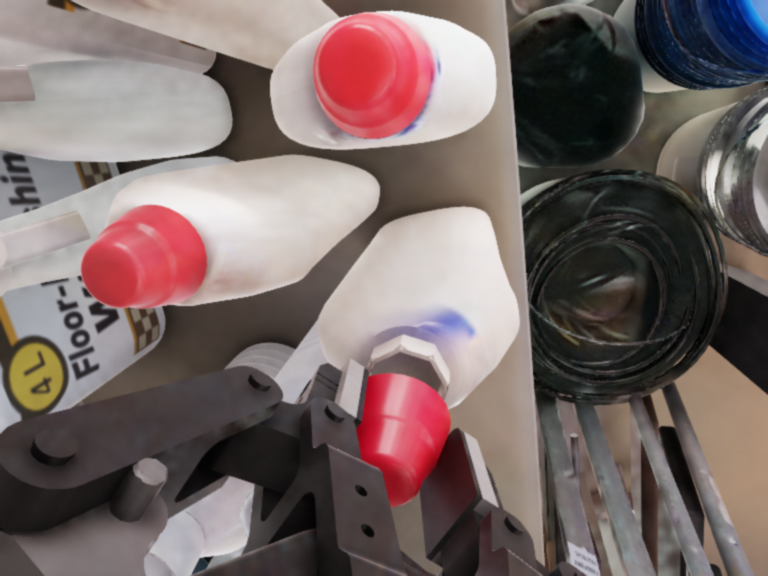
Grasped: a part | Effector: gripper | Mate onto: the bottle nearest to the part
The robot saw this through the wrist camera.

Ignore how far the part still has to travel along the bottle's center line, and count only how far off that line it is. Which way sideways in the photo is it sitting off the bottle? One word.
left
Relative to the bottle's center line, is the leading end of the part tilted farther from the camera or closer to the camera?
closer
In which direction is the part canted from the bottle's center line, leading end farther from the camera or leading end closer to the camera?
closer
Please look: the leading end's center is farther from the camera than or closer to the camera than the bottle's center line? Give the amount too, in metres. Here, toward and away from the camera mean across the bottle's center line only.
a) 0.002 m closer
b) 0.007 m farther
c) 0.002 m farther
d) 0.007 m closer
b
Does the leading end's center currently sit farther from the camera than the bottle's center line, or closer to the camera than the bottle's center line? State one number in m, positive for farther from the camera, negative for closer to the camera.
0.007
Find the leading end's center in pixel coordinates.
[395, 416]
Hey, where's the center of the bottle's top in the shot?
[404, 389]
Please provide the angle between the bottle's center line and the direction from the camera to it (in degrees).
28
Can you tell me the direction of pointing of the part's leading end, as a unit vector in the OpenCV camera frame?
[0.16, -0.46, 0.87]
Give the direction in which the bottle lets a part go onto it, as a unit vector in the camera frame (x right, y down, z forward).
[0.13, -0.28, 0.95]
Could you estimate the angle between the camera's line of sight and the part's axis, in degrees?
42
